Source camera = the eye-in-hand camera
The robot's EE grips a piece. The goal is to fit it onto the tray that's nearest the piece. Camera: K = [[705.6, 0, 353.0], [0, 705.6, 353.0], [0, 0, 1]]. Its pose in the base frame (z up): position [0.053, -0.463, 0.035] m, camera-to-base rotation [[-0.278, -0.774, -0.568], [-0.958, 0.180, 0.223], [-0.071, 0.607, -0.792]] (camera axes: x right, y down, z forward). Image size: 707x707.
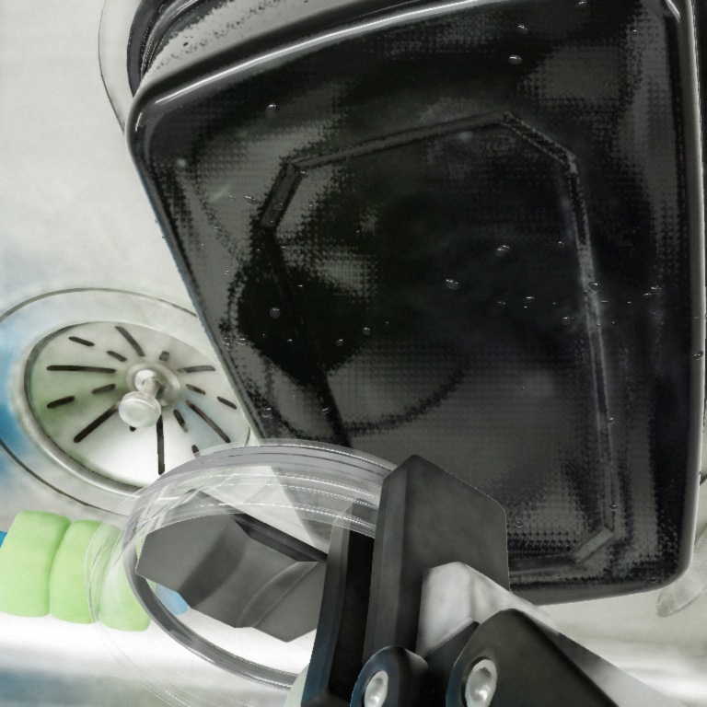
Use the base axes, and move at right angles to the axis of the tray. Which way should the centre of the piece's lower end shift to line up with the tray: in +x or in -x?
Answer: +x
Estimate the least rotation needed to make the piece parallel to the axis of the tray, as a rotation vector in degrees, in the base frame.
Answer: [3, -3, 0]
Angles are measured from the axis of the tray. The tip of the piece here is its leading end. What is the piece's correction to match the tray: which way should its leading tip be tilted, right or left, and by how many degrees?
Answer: Left, 4 degrees
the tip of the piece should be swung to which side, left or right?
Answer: left
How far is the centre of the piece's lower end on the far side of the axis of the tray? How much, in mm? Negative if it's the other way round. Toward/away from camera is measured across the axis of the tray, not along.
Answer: 19
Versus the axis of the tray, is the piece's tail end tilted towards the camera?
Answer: Yes
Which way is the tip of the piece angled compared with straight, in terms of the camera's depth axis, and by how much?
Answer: Away from the camera, 2°
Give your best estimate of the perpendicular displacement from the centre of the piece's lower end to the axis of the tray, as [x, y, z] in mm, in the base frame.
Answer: [8.5, -38.2, 0.0]
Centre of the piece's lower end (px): (310, 571)
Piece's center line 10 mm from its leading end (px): (301, 610)
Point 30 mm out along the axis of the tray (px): (472, 497)
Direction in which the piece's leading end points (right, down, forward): [0.14, -0.58, 0.80]
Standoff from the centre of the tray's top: 37 mm
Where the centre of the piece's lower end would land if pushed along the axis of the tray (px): (326, 450)
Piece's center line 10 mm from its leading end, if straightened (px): (304, 611)
